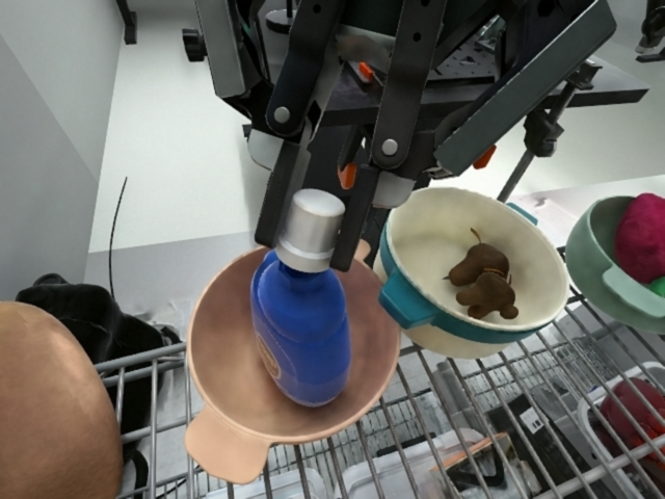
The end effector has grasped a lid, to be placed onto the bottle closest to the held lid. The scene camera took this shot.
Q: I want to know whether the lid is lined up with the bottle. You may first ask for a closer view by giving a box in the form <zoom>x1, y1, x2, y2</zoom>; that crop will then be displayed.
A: <zoom>250, 180, 380, 310</zoom>
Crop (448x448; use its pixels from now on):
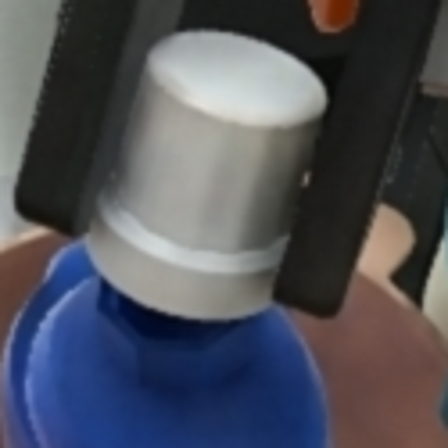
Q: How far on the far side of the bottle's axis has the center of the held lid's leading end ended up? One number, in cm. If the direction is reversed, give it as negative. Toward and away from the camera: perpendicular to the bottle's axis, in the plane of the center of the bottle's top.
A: -0.1
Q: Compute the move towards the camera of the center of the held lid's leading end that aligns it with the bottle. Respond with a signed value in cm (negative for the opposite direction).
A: -0.1
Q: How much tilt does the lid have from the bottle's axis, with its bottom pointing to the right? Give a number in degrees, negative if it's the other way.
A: -13
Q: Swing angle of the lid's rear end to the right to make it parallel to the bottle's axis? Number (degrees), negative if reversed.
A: -13
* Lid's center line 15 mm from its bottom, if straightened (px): (189, 164)
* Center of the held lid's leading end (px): (189, 251)
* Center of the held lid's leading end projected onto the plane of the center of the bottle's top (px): (189, 290)
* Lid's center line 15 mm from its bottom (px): (220, 142)
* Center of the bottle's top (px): (177, 285)
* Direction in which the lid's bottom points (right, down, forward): [-0.27, 0.79, 0.55]
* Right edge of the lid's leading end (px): (291, 269)
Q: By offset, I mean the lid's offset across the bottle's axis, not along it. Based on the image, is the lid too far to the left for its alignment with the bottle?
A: No
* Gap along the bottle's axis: 0.8 cm
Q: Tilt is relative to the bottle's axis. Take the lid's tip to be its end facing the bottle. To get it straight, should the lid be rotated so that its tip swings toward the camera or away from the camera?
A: Away from the camera
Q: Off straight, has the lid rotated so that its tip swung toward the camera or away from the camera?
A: Toward the camera
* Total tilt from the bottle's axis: 20°
